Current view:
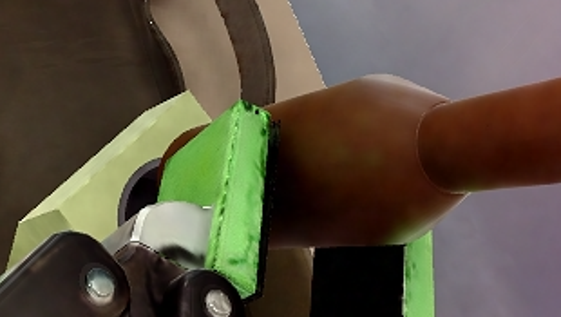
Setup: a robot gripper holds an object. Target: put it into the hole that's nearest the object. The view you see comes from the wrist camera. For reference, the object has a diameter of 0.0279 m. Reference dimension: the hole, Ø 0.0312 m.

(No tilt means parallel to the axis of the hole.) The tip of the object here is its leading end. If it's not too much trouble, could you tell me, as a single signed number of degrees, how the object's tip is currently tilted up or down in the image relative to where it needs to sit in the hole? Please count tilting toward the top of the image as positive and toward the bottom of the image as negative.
+4°
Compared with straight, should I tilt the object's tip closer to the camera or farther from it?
Closer to the camera.
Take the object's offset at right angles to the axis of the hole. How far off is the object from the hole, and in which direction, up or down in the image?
5.7 mm up
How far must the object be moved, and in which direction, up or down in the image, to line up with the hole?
5.7 mm down
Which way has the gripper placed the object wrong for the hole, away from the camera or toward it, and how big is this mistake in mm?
Toward the camera, 11.0 mm.
